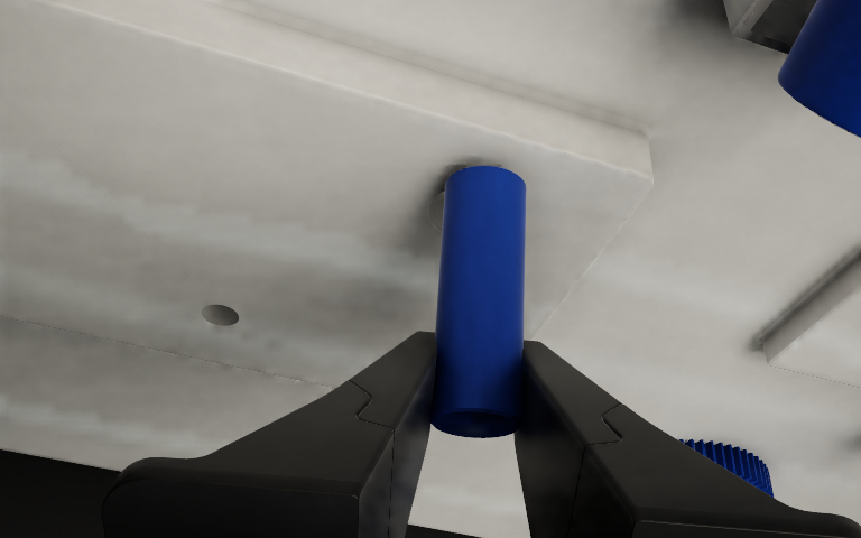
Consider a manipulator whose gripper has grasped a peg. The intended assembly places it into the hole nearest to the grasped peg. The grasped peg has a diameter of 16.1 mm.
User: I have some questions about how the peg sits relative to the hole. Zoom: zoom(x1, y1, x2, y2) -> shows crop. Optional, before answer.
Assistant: zoom(280, 0, 740, 460)
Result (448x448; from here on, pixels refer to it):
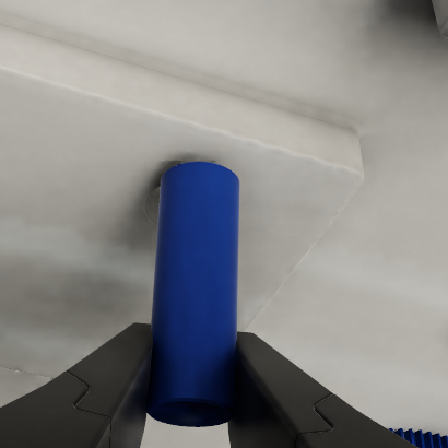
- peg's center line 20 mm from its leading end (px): (196, 269)
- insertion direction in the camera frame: [0.05, -0.79, 0.62]
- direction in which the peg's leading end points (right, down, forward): [0.06, -0.89, 0.45]
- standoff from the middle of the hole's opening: 2.3 mm
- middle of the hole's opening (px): (184, 208)
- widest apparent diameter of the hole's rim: 79 px
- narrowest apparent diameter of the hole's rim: 52 px
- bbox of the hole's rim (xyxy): [144, 181, 223, 233]

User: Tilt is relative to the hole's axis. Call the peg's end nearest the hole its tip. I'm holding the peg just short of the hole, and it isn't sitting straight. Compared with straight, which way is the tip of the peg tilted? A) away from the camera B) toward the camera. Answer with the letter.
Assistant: B

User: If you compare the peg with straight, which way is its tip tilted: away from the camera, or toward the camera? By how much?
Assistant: Toward the camera, 11 degrees

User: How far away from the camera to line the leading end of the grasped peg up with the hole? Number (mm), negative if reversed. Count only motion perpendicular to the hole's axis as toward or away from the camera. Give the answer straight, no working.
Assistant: 10.9

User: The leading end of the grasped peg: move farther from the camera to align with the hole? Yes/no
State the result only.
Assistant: yes
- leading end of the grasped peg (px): (200, 181)
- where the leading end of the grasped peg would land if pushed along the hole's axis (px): (200, 173)
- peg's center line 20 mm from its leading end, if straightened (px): (198, 258)
